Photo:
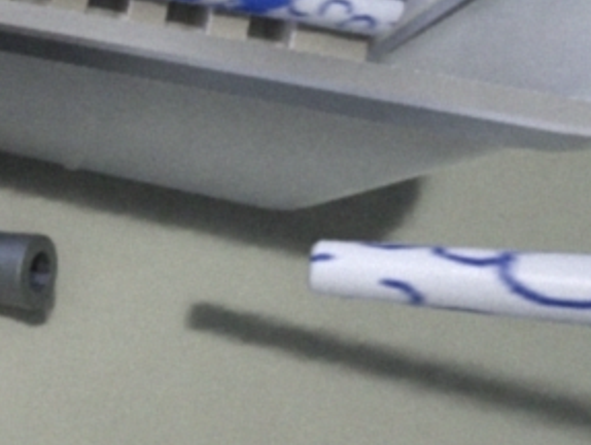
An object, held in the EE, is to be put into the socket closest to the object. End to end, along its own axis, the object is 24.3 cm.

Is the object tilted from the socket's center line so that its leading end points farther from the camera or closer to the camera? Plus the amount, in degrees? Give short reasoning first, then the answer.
If it were straight, the object would be seen about 89° from end-on
It's seen about 89° from end-on
Its rear end leans 89 - 89 = 0°
Answer: 0°
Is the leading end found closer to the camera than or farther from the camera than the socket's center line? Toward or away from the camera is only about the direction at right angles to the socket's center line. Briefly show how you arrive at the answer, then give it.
Leading end at (308, 266), socket at (40, 272)
Gap along the axis ≈ 37.8 mm
Pushed straight in, it lands at (49, 245)
Its miss has a component of 6.6 px farther from the camera
Scale that way ≈ 2.58 px/mm
Offset = 6.6 / 2.58 = 2.6 mm
Answer: farther
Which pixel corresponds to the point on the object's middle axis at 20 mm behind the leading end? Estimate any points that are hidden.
(561, 287)
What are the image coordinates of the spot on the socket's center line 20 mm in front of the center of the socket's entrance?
(154, 286)
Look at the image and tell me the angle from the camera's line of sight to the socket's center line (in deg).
61°
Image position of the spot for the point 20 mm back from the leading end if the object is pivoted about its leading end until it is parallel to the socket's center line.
(562, 286)
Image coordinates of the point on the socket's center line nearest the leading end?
(301, 305)
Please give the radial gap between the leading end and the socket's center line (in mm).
5.7 mm
